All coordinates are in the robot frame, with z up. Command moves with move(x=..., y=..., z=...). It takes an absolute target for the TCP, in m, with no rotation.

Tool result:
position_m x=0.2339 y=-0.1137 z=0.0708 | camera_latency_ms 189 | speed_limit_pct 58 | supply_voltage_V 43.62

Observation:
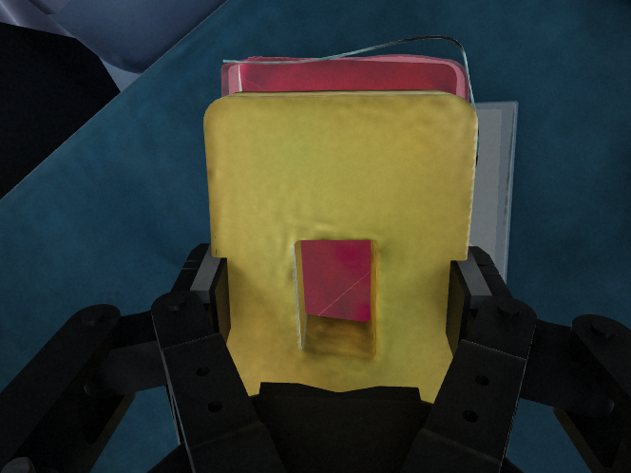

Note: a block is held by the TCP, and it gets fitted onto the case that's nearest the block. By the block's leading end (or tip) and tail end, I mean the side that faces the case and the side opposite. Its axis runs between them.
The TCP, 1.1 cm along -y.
move(x=0.2339, y=-0.1247, z=0.0708)
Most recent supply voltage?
43.62 V
